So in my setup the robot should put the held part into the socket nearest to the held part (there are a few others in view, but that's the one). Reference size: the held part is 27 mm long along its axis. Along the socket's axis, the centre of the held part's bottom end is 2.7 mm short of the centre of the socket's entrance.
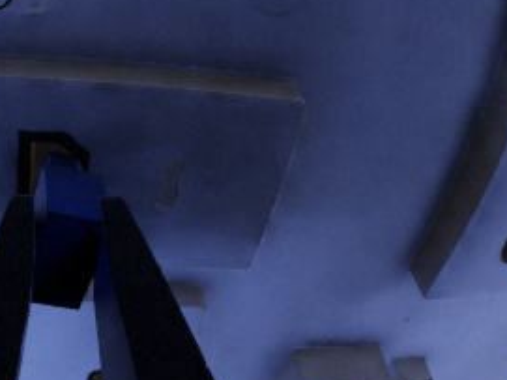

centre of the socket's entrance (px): x=50, y=178
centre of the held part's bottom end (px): x=56, y=186
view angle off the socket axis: 35°
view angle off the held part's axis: 32°
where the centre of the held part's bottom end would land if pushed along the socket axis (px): x=57, y=179
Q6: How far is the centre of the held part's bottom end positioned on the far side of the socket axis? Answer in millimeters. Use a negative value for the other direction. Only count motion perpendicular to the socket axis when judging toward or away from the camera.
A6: 0.1
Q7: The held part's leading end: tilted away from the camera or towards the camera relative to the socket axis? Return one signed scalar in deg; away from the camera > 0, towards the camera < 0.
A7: 5
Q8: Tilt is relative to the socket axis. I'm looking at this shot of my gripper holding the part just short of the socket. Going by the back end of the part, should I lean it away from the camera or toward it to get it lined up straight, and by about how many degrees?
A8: Away from the camera, 5°
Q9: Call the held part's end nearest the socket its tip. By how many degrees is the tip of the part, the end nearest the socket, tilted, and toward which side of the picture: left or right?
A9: 6° to the left
